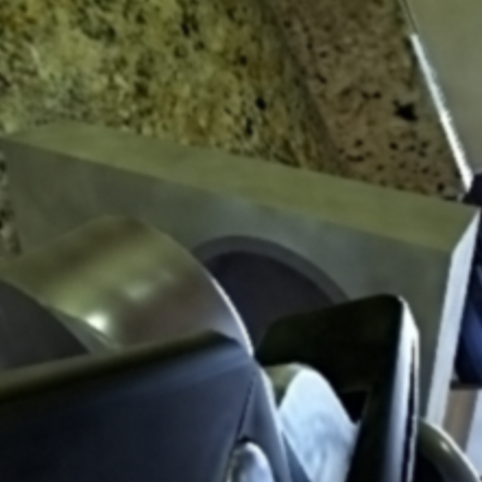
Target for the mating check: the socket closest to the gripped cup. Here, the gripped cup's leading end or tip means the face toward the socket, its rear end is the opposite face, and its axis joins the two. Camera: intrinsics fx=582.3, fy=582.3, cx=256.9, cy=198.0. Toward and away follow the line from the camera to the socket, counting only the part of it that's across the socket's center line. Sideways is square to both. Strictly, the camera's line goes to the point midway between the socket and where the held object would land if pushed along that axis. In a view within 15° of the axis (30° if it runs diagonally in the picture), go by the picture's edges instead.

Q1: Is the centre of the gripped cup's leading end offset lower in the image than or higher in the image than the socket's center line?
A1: Higher

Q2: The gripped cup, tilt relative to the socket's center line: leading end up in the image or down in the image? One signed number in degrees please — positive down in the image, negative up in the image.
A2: -1

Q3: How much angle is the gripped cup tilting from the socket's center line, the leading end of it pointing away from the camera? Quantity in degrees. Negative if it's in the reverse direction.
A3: -10

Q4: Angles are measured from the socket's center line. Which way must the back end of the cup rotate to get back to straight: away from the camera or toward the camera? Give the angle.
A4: Toward the camera, 10°

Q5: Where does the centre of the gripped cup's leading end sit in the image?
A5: (164, 318)

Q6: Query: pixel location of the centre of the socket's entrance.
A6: (264, 348)

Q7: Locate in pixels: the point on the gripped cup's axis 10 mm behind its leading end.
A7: (137, 340)

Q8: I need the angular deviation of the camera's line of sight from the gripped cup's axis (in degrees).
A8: 62°

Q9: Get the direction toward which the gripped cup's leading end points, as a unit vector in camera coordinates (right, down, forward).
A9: [0.59, -0.45, 0.67]

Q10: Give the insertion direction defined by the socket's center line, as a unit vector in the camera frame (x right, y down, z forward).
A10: [0.52, -0.34, 0.78]

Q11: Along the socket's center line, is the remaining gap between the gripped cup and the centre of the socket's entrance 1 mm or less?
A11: No

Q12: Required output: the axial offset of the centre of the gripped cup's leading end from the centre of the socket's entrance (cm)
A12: 3.6 cm

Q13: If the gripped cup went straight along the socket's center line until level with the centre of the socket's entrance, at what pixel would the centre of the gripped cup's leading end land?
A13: (236, 261)
